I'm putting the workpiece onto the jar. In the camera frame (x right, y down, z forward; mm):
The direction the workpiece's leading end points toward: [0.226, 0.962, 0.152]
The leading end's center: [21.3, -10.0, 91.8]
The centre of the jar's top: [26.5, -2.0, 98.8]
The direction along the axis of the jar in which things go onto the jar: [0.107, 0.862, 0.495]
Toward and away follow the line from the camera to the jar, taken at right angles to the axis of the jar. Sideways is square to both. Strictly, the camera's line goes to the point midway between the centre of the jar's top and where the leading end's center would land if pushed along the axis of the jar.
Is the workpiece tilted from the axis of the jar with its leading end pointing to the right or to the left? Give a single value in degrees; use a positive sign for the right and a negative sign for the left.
12
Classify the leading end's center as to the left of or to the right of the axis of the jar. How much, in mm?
Left, 3.4 mm
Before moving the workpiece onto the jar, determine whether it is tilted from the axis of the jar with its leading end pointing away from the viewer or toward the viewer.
Toward
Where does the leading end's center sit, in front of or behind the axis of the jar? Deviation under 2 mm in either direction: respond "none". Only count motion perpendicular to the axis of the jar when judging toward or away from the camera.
In front
